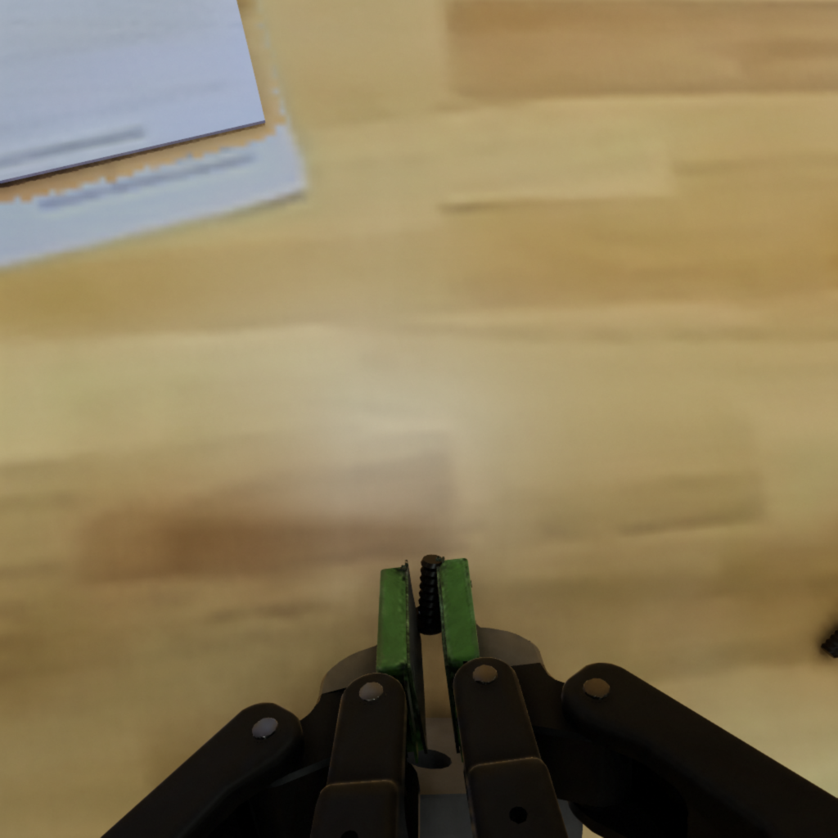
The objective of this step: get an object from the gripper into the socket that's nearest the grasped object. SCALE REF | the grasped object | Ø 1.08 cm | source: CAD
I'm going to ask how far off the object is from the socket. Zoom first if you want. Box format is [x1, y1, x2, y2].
[300, 508, 630, 838]
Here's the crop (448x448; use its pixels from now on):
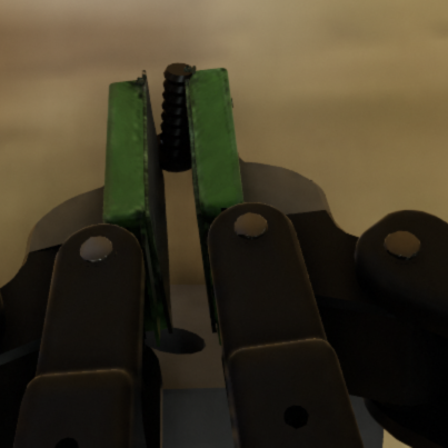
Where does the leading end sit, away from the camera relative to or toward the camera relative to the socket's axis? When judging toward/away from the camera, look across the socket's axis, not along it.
toward
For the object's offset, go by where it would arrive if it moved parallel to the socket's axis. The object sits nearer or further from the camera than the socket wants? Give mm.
Nearer, 7.9 mm.
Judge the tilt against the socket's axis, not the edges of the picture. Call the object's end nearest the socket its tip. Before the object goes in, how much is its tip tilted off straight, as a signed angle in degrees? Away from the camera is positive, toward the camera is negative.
+22°
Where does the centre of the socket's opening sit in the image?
(172, 339)
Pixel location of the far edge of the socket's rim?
(173, 327)
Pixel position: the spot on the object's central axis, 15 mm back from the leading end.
(178, 91)
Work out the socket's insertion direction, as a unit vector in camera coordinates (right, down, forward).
[-0.11, 0.98, -0.14]
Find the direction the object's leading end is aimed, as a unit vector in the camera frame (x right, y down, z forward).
[-0.05, 0.97, 0.24]
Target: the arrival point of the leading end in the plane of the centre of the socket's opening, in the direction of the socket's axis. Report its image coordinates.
(153, 354)
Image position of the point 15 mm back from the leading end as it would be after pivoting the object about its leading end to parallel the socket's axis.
(182, 82)
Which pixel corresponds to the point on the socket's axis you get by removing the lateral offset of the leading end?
(191, 158)
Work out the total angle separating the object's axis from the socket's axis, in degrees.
23°
